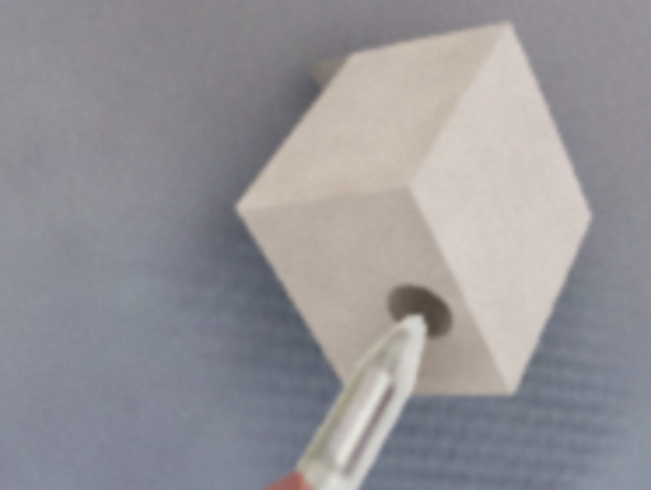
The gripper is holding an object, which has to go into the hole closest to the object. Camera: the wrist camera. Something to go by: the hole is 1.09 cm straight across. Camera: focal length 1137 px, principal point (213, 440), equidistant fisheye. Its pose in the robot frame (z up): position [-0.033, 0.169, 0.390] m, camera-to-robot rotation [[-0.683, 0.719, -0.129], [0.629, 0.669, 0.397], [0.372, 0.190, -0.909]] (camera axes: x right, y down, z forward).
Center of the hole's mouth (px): (419, 311)

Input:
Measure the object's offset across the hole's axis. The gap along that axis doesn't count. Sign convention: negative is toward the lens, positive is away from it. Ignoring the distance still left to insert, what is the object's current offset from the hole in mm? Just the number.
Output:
-5.6
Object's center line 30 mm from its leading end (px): (339, 457)
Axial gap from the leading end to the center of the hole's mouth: 5.6 mm

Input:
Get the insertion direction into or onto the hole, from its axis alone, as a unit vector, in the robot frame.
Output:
[-0.92, 0.00, -0.40]
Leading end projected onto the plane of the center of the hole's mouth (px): (433, 291)

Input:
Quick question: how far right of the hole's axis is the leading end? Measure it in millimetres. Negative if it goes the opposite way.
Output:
0.3

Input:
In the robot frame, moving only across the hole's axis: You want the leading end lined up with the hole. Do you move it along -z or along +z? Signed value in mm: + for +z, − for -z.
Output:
-4.4
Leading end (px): (419, 317)
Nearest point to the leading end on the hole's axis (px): (405, 336)

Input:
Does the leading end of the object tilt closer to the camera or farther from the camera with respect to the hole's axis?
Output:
Farther

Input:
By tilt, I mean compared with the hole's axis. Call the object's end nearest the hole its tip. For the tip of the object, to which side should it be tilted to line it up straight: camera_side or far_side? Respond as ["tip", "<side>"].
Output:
["tip", "camera_side"]

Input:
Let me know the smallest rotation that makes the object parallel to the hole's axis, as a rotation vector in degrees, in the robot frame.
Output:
[-2, 5, 4]
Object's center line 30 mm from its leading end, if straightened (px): (333, 470)
